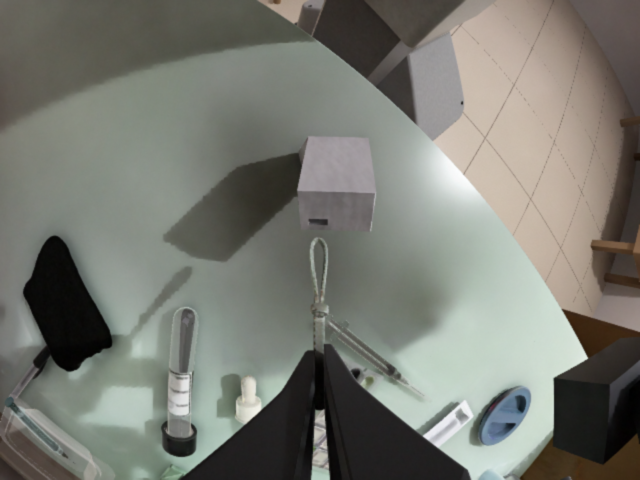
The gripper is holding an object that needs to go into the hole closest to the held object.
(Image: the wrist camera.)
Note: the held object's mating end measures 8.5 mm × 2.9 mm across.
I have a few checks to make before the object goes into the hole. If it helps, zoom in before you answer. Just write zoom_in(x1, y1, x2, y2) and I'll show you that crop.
zoom_in(250, 190, 350, 290)
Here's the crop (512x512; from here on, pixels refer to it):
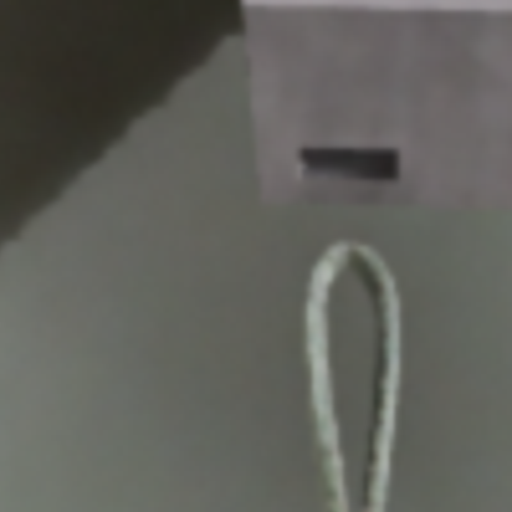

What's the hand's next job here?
Tilt the object's rear end 4° to the left, pivoting on its leading end. Roll it 12° anticlockwise, as seen from its rear end. Move the object 1 mm to the left and 5 mm toward the viewer. Then guide it straight in.

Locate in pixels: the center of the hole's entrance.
(349, 164)

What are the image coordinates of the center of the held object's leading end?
(350, 254)

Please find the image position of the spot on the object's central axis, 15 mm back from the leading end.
(351, 373)

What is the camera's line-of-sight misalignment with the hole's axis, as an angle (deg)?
43

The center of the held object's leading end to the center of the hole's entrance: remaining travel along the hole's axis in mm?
7 mm

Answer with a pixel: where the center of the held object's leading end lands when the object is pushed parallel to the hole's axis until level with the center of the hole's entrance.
(355, 201)
